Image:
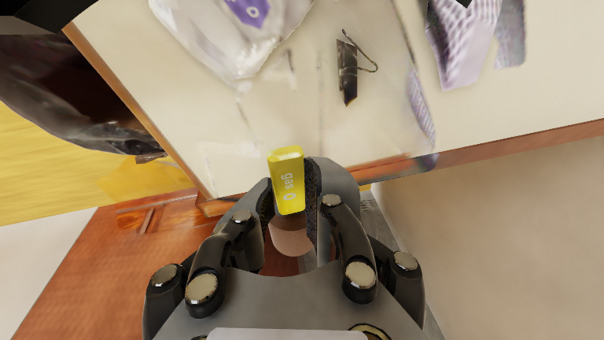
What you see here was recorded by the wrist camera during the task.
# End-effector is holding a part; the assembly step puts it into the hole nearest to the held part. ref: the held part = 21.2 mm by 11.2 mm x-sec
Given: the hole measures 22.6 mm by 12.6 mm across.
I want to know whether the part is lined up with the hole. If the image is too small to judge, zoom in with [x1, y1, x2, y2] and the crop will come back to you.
[210, 110, 350, 250]
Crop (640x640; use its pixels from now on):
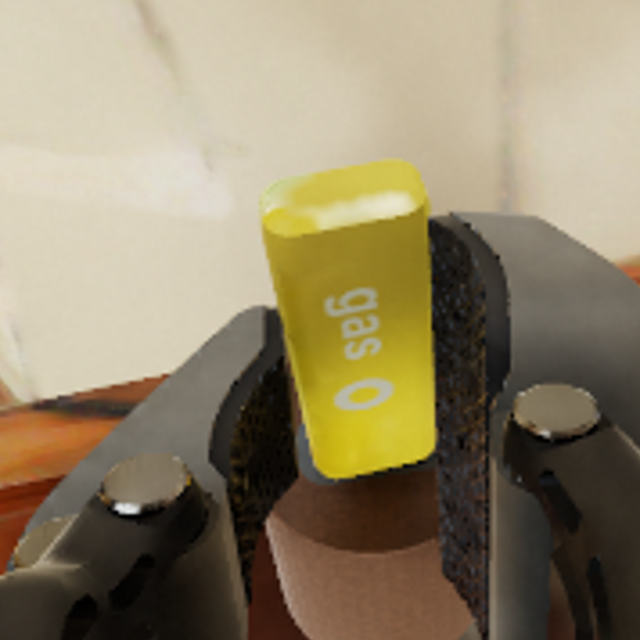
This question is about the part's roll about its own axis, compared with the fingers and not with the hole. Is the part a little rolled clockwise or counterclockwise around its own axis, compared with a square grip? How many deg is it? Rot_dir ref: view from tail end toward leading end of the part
10° counterclockwise
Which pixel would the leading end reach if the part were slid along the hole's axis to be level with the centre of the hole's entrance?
[375, 452]
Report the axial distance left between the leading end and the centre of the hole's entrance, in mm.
1.7
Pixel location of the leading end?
[374, 446]
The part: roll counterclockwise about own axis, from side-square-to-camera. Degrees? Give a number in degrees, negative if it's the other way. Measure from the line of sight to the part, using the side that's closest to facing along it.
5
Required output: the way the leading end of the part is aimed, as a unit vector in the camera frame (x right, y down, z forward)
[0.03, 0.65, 0.76]
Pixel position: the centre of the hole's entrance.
[375, 439]
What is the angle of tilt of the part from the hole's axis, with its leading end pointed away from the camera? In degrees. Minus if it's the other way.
4
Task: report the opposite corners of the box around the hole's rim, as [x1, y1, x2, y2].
[310, 405, 440, 476]
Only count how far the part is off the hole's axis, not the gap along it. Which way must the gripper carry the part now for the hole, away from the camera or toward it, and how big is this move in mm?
Away from the camera, 2.6 mm.
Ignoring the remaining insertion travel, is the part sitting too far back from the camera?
No.
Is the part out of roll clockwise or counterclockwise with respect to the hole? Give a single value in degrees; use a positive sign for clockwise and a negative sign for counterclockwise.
-4
